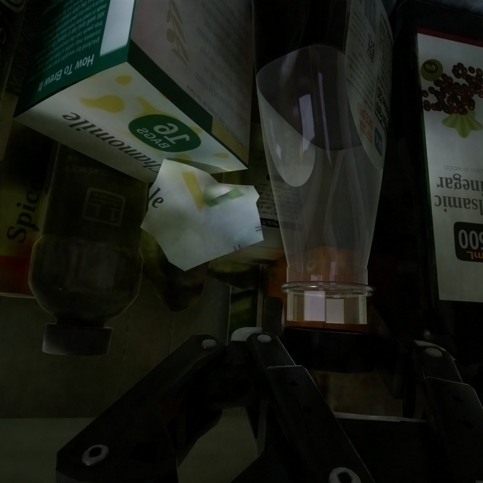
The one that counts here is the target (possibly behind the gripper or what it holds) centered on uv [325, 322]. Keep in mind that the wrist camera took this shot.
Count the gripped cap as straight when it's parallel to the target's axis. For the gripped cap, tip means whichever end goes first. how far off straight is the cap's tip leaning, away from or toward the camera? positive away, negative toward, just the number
-3°

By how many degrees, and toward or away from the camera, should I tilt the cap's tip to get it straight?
3 degrees, away from the camera.
